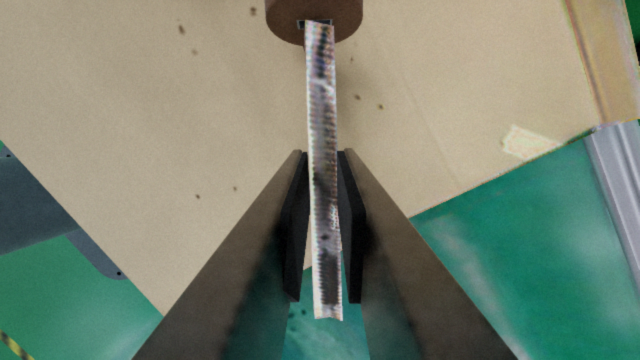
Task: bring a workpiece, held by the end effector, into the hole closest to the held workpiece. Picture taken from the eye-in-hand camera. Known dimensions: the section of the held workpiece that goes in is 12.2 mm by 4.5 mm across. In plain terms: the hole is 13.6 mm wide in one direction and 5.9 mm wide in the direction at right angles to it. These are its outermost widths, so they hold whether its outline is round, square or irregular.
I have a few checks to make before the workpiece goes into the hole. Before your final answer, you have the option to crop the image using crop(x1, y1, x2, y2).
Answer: crop(260, 0, 450, 190)
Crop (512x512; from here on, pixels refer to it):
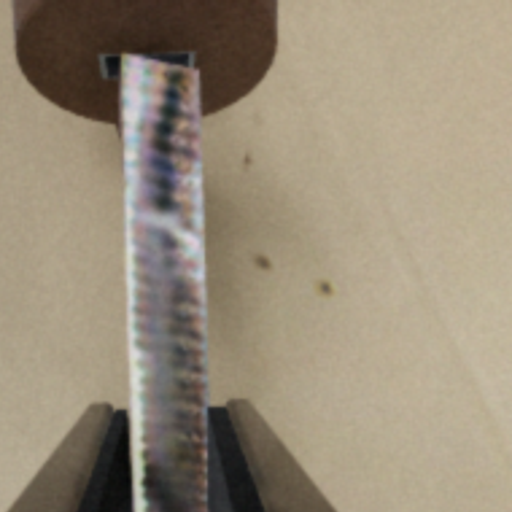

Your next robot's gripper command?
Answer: Twist the workpiece 10 degrees counterclockwise, as seen from its tail end. Shift the workpiece 1.8 mm left and 7.2 mm away from the camera. Then push it straight in.

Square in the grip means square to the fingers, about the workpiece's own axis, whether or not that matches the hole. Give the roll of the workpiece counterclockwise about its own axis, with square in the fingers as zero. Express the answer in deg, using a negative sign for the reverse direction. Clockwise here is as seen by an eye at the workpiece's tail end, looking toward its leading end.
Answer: -12
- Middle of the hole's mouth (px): (147, 66)
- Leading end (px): (158, 65)
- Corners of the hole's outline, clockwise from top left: (104, 56), (189, 53), (186, 75), (107, 77)
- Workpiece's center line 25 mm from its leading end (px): (162, 236)
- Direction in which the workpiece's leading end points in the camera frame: [-0.03, -0.99, -0.16]
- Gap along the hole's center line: 3.7 mm
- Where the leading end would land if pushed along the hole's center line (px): (157, 37)
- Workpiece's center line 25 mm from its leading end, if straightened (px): (163, 236)
